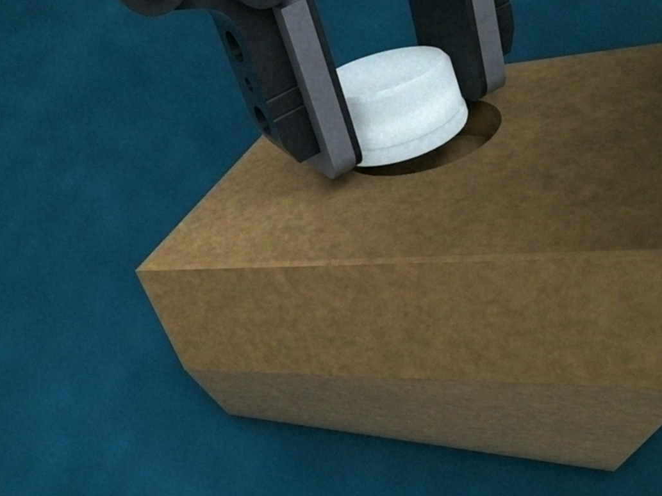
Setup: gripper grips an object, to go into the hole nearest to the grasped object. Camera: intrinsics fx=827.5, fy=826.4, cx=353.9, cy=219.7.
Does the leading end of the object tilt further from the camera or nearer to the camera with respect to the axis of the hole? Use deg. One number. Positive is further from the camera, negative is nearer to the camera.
0
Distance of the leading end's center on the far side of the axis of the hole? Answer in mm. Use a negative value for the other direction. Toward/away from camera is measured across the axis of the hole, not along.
0.2
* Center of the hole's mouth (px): [420, 134]
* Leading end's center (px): [399, 133]
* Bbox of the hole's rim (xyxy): [343, 98, 501, 176]
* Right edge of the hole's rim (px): [500, 111]
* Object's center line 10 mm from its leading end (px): [387, 92]
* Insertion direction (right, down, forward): [0.28, 0.84, 0.47]
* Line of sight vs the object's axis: 67 degrees
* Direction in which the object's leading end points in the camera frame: [0.30, 0.83, 0.47]
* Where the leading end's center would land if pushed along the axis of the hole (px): [401, 139]
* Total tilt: 1 degree
